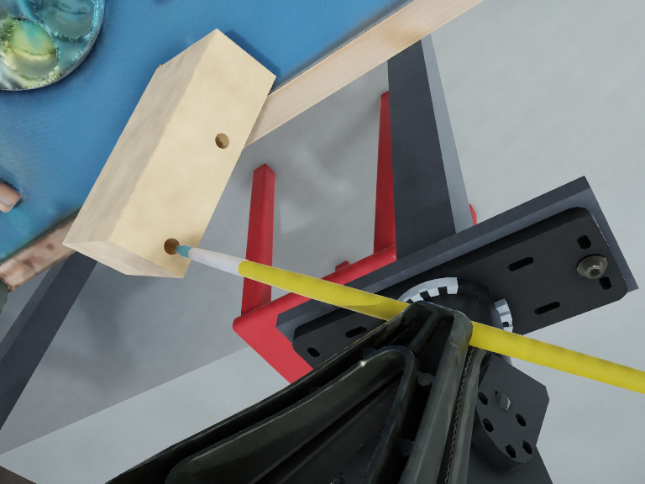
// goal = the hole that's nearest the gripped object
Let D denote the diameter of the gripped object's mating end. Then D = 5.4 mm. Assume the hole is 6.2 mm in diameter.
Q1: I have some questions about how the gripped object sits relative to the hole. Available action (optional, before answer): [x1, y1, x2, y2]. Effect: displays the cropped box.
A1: [140, 200, 240, 300]
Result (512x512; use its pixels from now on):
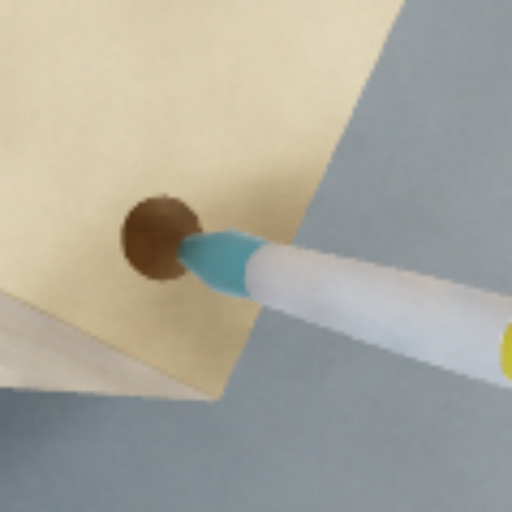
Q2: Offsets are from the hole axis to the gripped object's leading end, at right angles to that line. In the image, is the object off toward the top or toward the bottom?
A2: Bottom
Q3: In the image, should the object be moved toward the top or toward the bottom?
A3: Top
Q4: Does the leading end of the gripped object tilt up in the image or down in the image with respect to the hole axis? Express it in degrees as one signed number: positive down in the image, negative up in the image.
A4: -8.7
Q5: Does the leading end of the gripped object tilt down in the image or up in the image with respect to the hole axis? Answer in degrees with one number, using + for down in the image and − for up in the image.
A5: -8.7
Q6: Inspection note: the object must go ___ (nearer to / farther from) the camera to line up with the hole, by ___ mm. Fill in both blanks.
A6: Nearer to, 1 mm
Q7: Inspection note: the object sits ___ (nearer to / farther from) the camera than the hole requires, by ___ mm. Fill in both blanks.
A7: Farther from, 1 mm
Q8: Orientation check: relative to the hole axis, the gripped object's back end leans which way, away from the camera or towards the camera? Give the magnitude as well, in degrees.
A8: Away, 4.1°
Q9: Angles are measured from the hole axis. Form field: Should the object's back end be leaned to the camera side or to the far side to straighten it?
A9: The back end should be leaned 4.1° to the camera side.
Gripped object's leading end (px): (189, 250)
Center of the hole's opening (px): (162, 238)
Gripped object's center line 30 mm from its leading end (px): (412, 314)
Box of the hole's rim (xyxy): [121, 195, 202, 281]
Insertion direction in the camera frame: [-0.61, 0.02, 0.79]
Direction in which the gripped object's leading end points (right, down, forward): [-0.66, -0.13, 0.74]
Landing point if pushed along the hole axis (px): (179, 250)
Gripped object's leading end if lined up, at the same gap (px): (171, 237)
